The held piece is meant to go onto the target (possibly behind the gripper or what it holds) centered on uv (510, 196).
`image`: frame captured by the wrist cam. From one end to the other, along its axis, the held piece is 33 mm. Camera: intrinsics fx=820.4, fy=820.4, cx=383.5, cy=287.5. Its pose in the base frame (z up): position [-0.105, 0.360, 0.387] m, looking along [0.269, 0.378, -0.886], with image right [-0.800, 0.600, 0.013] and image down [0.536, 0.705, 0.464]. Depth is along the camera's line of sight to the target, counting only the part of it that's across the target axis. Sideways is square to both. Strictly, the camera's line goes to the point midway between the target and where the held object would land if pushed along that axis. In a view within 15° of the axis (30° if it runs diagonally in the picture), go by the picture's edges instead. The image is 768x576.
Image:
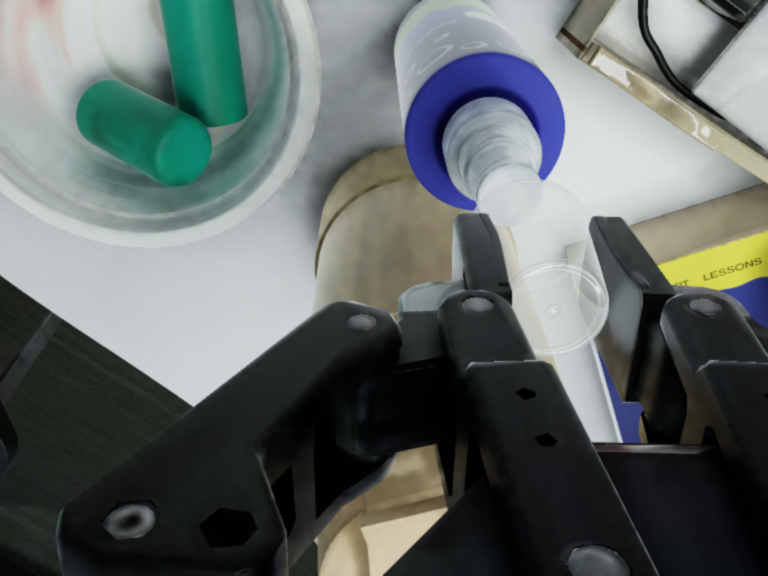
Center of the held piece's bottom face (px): (526, 236)
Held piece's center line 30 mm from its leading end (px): (550, 303)
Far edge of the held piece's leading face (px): (546, 285)
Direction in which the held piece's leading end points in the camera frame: [0.00, -0.48, 0.88]
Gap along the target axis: 3.04 cm
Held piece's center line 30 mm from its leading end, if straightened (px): (552, 300)
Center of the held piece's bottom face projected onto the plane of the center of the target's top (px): (506, 188)
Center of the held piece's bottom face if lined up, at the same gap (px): (530, 245)
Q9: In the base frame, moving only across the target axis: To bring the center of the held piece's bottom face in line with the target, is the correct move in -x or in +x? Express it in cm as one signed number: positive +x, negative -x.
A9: 0.06
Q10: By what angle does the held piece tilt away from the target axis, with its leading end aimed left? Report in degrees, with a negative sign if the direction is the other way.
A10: -1.1
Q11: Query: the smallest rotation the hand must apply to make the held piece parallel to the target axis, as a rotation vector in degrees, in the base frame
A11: [0, -1, 0]
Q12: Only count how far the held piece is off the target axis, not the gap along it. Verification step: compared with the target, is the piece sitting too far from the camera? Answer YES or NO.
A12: NO
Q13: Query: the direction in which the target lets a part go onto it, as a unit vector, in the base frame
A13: [0.00, 0.00, -1.00]
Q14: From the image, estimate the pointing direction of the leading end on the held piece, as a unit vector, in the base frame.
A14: [-0.02, -0.01, -1.00]
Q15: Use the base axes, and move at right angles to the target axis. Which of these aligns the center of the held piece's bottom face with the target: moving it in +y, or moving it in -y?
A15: +y
